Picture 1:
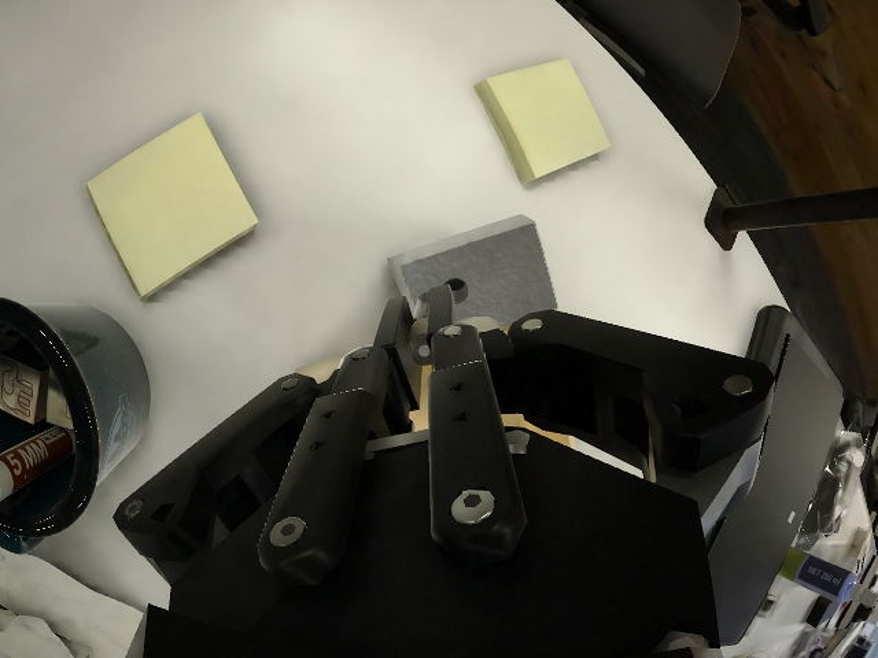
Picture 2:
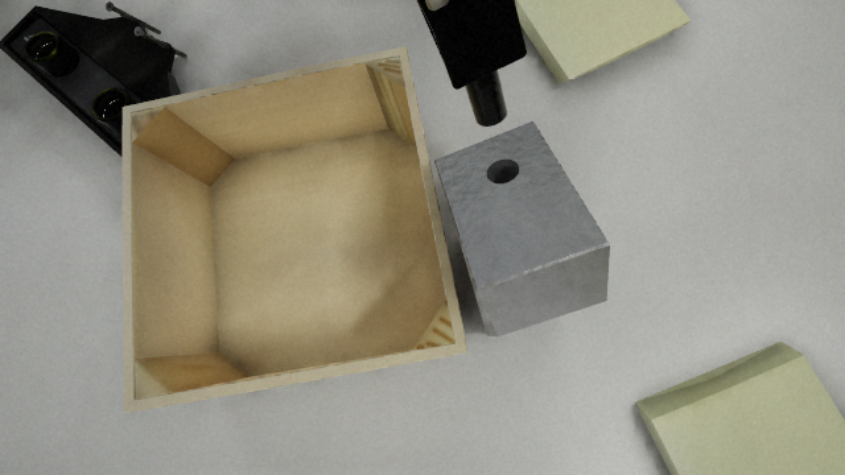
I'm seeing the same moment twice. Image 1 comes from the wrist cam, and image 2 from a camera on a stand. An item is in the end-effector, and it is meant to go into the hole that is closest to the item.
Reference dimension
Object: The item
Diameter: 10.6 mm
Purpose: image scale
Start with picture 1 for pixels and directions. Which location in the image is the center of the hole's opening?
(455,291)

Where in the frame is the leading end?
(430,304)

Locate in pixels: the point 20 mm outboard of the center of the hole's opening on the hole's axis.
(455,304)

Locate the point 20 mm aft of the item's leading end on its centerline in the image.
(427,322)

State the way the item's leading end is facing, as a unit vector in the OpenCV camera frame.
[0.02, -0.36, 0.93]

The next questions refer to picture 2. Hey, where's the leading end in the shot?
(491,115)

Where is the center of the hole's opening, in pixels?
(502,171)

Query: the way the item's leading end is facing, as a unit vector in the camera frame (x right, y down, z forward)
[0.34, 0.55, 0.76]

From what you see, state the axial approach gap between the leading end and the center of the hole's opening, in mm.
16.4

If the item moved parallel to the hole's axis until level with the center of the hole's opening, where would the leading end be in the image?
(500,151)

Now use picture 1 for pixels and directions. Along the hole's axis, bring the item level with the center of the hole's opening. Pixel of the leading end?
(431,293)

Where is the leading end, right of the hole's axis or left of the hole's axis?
Left

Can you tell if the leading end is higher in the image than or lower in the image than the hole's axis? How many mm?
1.0 mm lower

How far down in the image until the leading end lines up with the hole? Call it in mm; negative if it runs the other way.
-1.0

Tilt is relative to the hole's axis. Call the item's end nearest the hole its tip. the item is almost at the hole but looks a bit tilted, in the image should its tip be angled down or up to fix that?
its tip should be angled down.

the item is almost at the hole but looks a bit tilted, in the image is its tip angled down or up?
its tip is angled up.
